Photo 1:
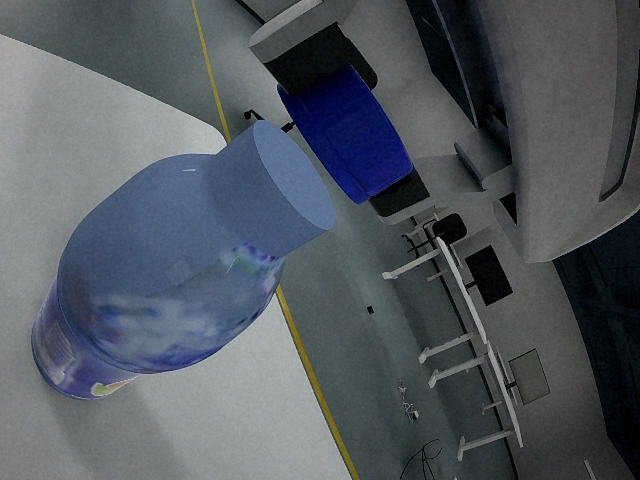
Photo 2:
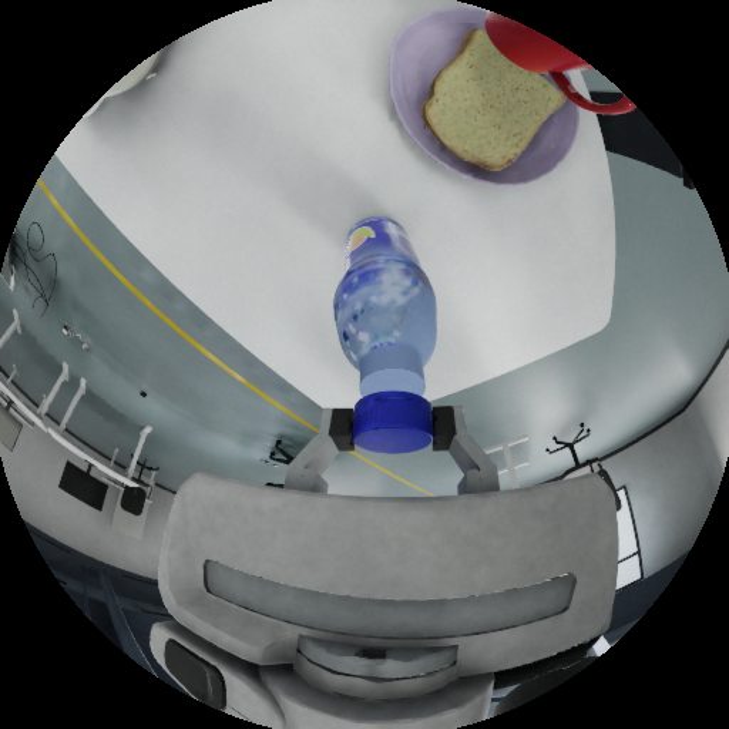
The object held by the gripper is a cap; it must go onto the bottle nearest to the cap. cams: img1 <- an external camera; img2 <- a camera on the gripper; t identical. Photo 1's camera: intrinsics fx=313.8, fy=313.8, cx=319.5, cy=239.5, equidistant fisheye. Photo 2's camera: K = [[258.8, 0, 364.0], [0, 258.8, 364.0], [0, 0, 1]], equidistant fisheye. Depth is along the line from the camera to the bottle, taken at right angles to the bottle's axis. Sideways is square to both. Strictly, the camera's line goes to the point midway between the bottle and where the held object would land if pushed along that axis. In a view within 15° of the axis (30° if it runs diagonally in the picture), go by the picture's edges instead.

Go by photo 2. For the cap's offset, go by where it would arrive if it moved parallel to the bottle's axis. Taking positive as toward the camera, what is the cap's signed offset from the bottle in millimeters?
-6.7 mm

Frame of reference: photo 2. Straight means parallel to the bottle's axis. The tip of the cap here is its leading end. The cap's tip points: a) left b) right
b

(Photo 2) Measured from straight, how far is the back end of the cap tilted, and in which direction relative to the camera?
4.9°, away from the camera

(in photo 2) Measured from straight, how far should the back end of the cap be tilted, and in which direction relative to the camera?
4.9°, toward the camera
